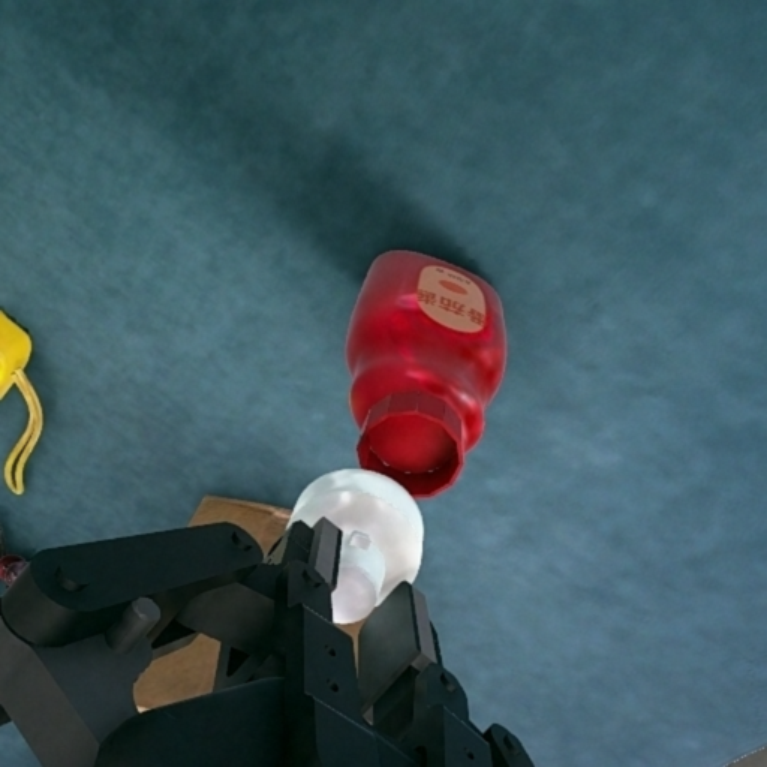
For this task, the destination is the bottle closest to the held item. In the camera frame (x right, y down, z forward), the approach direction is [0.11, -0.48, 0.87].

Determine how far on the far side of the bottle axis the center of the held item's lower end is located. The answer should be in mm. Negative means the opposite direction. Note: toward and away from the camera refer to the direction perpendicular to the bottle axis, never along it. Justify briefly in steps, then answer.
Leading end at (357, 526), bottle at (410, 456)
Gap along the axis ≈ 21.3 mm
Pushed straight on, it lands at (366, 485)
Its miss has a component of 36.5 px away from the camera
Scale that way ≈ 2.38 px/mm
Offset = 36.5 / 2.38 = 15.3 mm
Answer: 15.3
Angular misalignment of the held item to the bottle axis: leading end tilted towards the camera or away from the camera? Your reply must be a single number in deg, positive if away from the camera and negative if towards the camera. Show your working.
Leading end at (357, 526)
30 mm back along its center line: (343, 585)
If it were straight, that would be at (342, 595)
The difference has a component of 9.9 px towards the camera
At about 2.58 px/mm, that's 9.9 / 2.58 = 3.8 mm
Its rear end leans asin(3.8 / 30) = 7° that way, so its leading end points away from the camera
Answer: 7
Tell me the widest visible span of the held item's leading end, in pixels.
131
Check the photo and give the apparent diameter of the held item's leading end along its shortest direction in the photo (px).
111
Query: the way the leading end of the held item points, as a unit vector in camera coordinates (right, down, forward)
[0.10, -0.36, 0.93]
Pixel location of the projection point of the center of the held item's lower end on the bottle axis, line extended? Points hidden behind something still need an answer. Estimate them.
(404, 495)
